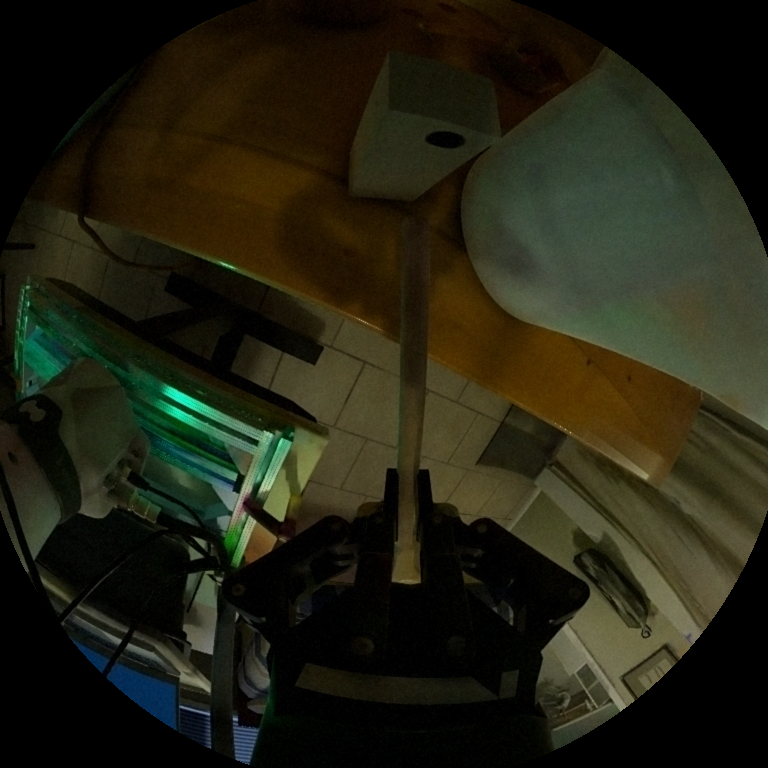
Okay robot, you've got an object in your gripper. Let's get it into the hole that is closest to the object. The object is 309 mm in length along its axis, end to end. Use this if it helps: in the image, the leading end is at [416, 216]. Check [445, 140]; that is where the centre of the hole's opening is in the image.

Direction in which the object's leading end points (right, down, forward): [0.00, -0.95, -0.32]

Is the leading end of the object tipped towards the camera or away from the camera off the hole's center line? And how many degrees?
0°
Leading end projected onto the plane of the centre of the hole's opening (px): [416, 154]

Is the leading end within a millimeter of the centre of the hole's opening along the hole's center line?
No

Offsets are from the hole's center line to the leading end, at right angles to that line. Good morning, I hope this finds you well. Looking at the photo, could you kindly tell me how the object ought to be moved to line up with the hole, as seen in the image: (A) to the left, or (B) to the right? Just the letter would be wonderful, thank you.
B

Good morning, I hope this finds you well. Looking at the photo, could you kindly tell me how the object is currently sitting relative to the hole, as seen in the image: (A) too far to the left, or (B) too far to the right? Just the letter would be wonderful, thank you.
A

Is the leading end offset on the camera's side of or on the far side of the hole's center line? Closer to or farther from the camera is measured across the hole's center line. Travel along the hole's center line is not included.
Far side
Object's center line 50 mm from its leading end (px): [415, 329]
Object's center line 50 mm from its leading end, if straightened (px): [413, 329]

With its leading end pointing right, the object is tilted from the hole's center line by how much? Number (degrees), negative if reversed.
-1
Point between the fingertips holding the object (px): [406, 481]
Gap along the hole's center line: 31 mm
